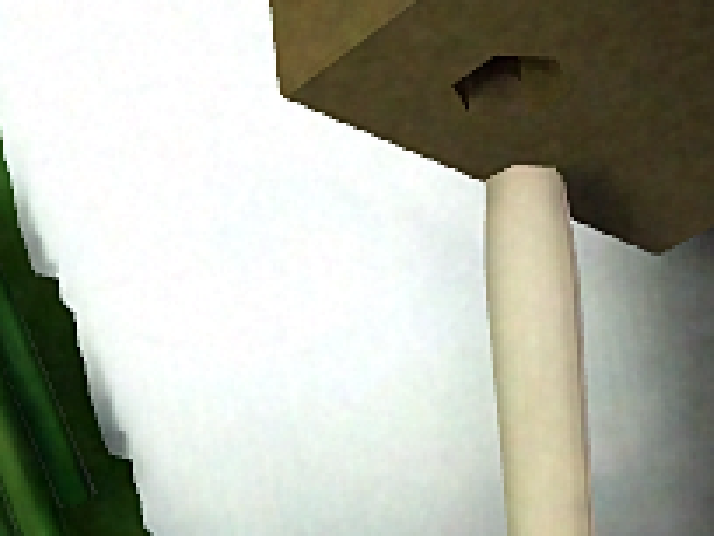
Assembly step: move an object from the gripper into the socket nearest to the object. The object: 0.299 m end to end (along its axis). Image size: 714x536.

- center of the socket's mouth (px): [512, 87]
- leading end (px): [524, 167]
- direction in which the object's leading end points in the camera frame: [-0.05, -0.95, 0.32]
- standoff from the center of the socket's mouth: 7.1 mm
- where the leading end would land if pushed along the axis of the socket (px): [511, 85]
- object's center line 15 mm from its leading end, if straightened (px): [555, 350]

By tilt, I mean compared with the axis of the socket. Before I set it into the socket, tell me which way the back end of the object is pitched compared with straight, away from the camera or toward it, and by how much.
Away from the camera by 4°

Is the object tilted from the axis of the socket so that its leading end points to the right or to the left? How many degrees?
5° right

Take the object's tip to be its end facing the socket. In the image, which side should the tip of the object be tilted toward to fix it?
Left
